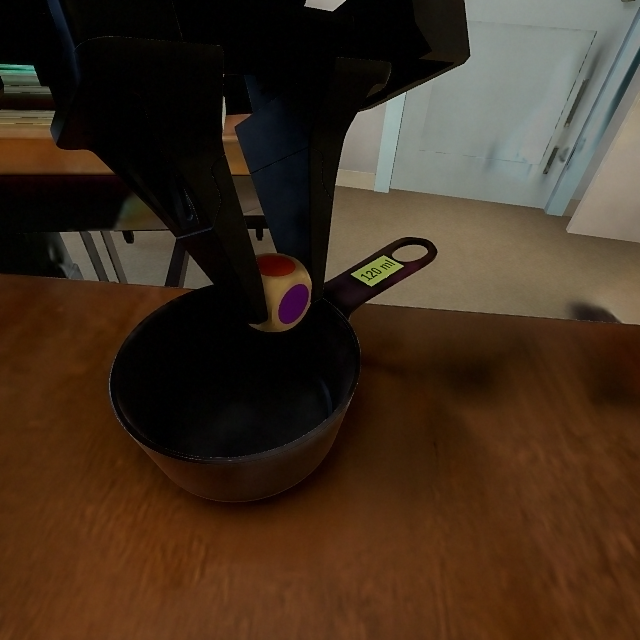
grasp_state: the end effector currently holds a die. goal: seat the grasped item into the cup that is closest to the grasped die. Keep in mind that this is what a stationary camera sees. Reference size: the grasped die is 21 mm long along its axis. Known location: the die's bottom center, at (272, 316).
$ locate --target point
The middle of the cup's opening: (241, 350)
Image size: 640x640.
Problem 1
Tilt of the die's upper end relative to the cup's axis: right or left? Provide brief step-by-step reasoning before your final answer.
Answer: Bottom at (272, 316)
20 mm back along its center line: (273, 268)
If it were straight, that would be at (270, 271)
The difference has a component of 3.5 px right
At about 2.94 px/mm, that's 3.5 / 2.94 = 1.2 mm
Its upper end leans asin(1.2 / 20) = 3° that way, so its bottom points left
Final answer: Right

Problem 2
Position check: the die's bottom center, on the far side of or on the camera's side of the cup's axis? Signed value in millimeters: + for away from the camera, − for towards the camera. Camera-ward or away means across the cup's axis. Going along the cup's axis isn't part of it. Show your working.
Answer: Bottom at (272, 316), cup at (241, 350)
Gap along the axis ≈ 1.7 mm
Pushed straight in, it lands at (272, 319)
Its miss has a component of 28.5 px away from the camera
Scale that way ≈ 1.92 px/mm
Offset = 28.5 / 1.92 = 14.8 mm
Final answer: 14.8

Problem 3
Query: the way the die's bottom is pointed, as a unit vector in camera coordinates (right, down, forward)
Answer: [-0.09, 0.81, 0.58]
